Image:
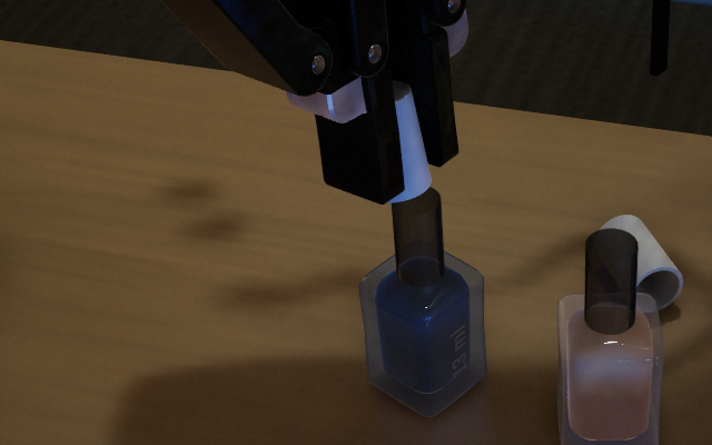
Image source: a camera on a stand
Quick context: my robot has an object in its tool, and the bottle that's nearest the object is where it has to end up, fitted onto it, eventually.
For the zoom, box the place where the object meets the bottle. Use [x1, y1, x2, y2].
[350, 130, 480, 260]
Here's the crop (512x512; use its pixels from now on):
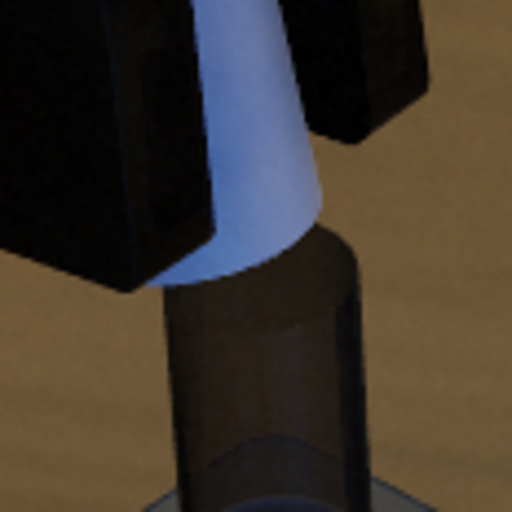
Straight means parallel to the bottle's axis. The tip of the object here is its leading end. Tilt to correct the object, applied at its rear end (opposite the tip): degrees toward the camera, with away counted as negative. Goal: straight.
10°
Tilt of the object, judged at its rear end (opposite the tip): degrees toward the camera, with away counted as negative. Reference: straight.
-10°
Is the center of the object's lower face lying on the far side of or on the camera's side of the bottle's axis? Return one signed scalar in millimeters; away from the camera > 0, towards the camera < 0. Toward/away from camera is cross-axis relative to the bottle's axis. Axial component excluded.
-0.2
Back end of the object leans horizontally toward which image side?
Left
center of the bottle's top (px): (259, 272)
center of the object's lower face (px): (195, 223)
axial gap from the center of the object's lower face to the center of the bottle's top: 4.6 mm
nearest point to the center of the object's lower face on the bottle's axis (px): (256, 218)
